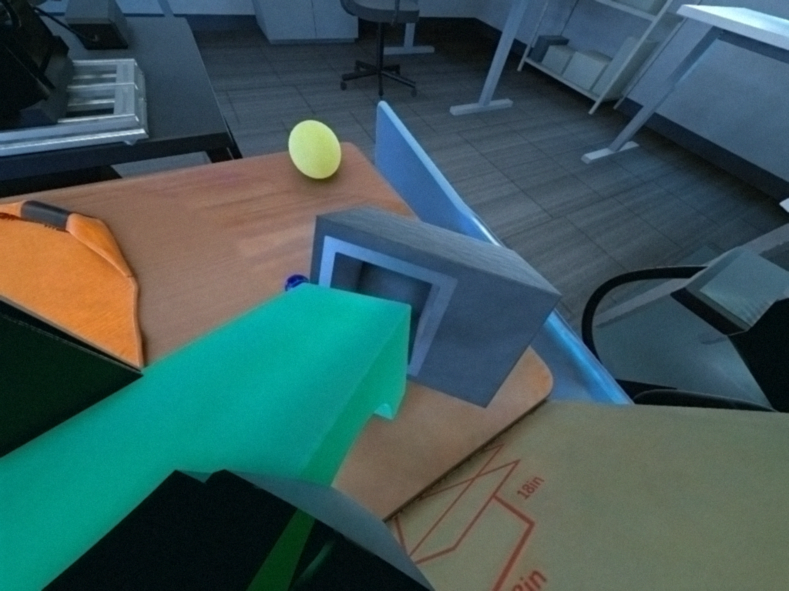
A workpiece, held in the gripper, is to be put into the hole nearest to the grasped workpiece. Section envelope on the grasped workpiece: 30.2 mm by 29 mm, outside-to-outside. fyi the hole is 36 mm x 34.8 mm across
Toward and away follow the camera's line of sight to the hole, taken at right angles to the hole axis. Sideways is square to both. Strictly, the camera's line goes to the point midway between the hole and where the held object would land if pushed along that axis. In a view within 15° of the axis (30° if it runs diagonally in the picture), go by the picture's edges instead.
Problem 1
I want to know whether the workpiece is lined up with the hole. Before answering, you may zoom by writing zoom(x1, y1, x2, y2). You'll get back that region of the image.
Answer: zoom(150, 180, 560, 590)
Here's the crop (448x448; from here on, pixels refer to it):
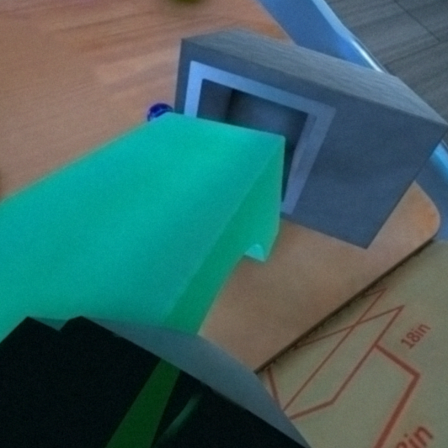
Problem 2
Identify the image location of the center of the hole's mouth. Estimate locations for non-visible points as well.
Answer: (245, 145)
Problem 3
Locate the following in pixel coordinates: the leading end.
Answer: (225, 172)
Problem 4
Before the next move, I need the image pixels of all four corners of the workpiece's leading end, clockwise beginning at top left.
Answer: (168, 109), (286, 134), (278, 230), (183, 198)
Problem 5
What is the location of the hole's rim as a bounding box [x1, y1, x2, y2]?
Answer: [188, 77, 317, 202]
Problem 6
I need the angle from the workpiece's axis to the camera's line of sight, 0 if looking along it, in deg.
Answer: 47.3°
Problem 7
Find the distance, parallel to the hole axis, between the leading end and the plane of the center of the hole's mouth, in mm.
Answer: 19.0 mm
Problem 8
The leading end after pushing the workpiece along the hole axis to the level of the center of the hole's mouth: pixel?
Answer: (246, 138)
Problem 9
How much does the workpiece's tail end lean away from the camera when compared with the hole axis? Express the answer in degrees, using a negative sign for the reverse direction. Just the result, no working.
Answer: +6.4
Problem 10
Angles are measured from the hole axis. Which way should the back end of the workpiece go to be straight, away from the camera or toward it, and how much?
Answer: Toward the camera, 6.4 degrees.
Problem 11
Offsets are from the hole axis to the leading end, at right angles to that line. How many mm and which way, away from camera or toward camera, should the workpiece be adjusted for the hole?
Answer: 2.2 mm away from the camera.
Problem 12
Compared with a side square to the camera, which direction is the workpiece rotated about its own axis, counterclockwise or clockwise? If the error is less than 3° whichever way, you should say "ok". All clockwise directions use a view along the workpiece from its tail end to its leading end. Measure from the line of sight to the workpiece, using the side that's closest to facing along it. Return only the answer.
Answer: counterclockwise
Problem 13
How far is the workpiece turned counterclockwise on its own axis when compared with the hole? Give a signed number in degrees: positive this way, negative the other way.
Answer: +12.9
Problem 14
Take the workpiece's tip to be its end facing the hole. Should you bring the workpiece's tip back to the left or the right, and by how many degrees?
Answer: The left, 7.1°
